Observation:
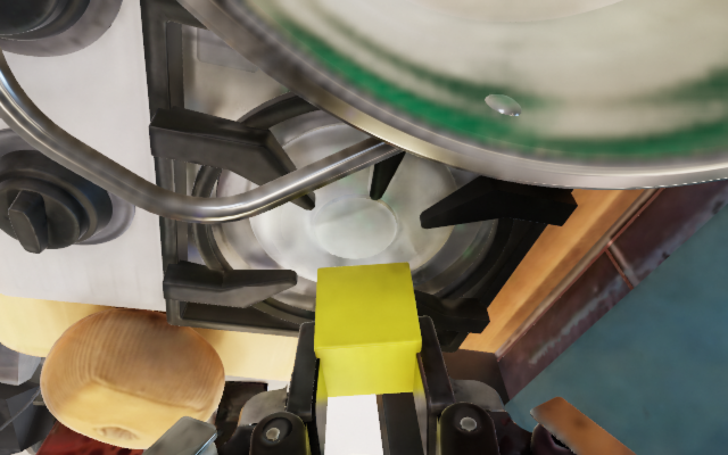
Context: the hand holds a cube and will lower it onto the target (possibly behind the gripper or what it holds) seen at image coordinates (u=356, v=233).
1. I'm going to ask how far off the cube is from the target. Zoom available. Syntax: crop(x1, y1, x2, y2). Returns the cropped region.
crop(250, 130, 490, 370)
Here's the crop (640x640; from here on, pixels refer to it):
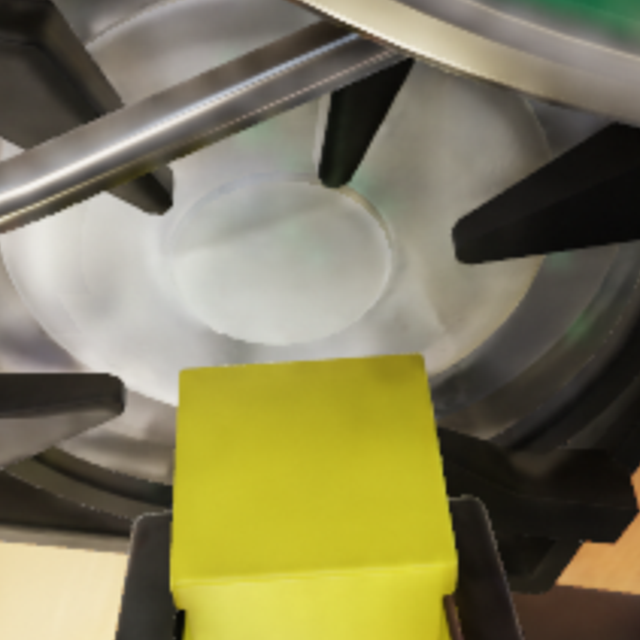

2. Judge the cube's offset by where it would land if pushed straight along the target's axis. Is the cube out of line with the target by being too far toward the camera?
No

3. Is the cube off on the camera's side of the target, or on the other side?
the other side
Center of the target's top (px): (282, 275)
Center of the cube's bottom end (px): (306, 434)
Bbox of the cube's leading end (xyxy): [178, 349, 423, 507]
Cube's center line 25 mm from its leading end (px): (317, 612)
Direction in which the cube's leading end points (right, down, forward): [-0.05, -0.69, 0.73]
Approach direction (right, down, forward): [-0.06, -0.67, 0.74]
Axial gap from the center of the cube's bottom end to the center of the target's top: 22.2 mm
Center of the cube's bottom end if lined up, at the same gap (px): (290, 399)
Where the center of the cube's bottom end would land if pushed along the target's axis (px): (296, 311)
